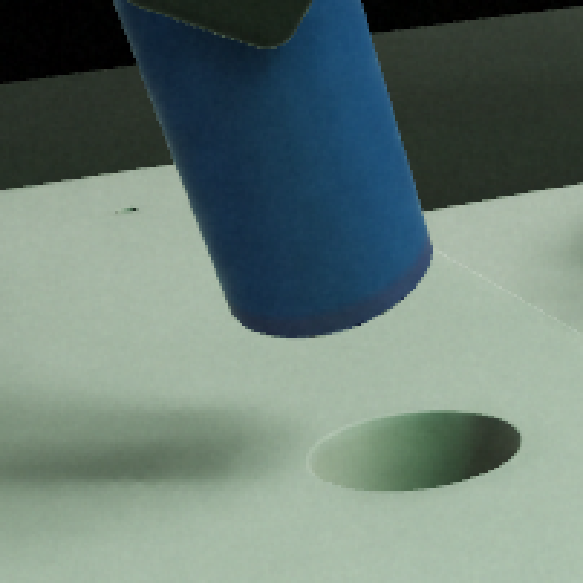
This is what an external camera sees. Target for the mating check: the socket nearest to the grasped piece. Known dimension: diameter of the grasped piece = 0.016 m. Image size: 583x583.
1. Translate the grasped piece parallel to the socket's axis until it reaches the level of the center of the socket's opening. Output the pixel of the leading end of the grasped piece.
(352, 468)

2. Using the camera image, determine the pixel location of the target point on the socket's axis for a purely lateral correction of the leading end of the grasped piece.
(397, 260)

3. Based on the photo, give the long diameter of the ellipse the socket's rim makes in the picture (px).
212 px

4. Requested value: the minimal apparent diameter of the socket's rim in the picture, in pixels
77 px

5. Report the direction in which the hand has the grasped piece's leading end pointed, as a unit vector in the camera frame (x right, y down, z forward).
[0.16, 0.81, 0.56]

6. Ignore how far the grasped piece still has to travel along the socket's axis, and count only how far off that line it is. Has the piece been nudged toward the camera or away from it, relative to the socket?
Toward it

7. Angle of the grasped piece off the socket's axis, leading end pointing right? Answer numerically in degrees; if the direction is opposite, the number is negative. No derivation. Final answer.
10

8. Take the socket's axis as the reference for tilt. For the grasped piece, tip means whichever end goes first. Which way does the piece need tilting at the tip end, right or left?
Left

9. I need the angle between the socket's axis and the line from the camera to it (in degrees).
69°

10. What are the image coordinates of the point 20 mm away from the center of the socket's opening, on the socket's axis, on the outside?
(392, 208)

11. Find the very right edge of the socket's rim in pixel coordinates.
(519, 435)

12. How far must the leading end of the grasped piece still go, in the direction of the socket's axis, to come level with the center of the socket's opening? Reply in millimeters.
15.8 mm

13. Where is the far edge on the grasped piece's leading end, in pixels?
(323, 224)

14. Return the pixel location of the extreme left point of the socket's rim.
(308, 459)

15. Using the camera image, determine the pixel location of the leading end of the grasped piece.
(332, 277)

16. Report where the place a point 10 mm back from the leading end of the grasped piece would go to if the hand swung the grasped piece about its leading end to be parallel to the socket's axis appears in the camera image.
(318, 149)

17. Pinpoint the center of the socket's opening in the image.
(415, 447)

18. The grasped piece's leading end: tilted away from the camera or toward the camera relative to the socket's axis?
Away

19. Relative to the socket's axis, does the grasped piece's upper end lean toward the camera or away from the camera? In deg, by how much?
Toward, 17°
